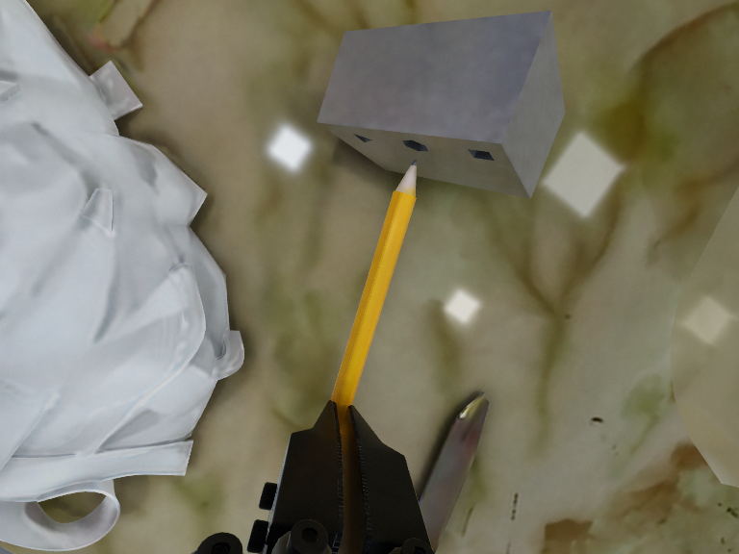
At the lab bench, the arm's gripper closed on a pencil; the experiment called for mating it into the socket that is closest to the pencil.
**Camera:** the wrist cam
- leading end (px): (415, 160)
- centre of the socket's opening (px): (415, 145)
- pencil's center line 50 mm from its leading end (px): (370, 305)
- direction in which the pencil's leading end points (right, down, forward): [0.29, -0.95, -0.14]
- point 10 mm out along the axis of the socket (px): (404, 176)

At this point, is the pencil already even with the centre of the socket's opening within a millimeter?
no
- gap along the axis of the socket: 4.3 mm
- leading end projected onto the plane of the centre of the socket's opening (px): (420, 146)
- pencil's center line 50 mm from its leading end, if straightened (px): (364, 304)

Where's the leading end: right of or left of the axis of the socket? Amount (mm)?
right, 1.6 mm

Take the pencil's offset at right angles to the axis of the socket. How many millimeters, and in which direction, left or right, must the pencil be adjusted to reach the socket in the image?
1.6 mm, left

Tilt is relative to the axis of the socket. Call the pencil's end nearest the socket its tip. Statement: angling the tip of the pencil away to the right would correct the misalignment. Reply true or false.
true

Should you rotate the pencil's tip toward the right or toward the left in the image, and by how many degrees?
Toward the right, 2°
